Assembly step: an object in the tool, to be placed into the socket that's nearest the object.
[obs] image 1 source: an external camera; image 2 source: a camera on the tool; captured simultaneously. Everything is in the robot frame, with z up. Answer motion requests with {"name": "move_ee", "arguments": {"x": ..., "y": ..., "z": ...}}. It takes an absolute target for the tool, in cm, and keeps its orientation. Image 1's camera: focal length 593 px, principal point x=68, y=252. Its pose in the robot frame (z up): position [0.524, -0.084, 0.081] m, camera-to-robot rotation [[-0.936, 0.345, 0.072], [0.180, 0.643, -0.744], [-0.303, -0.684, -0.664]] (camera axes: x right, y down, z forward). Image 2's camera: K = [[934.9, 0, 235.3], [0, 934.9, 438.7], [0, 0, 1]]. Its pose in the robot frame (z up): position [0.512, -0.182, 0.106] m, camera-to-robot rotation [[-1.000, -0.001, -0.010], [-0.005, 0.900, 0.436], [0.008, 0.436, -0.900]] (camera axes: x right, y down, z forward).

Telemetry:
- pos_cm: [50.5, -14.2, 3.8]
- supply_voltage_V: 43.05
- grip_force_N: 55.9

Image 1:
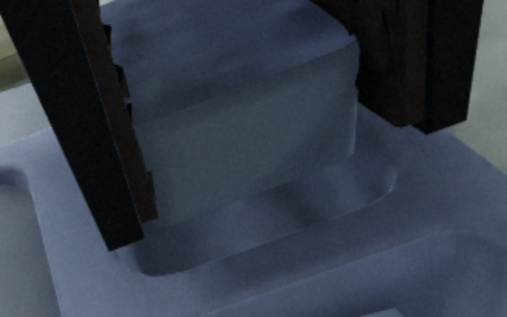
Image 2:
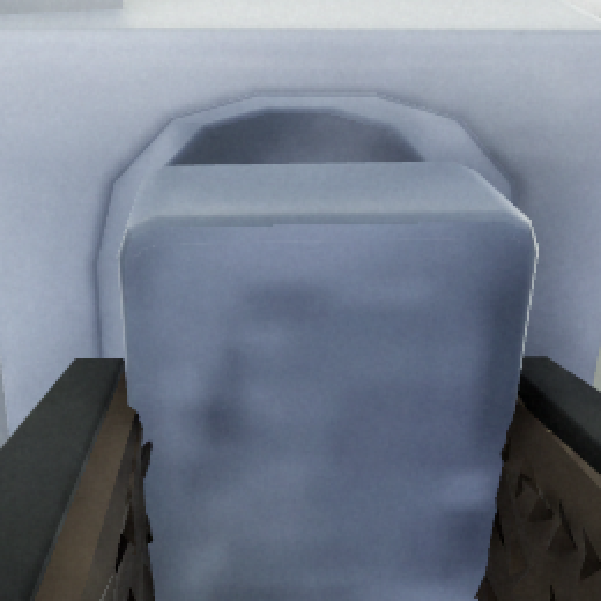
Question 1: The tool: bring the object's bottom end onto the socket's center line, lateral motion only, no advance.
{"name": "move_ee", "arguments": {"x": 50.4, "y": -14.1, "z": 3.8}}

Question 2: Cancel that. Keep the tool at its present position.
{"name": "move_ee", "arguments": {"x": 50.5, "y": -14.2, "z": 3.8}}
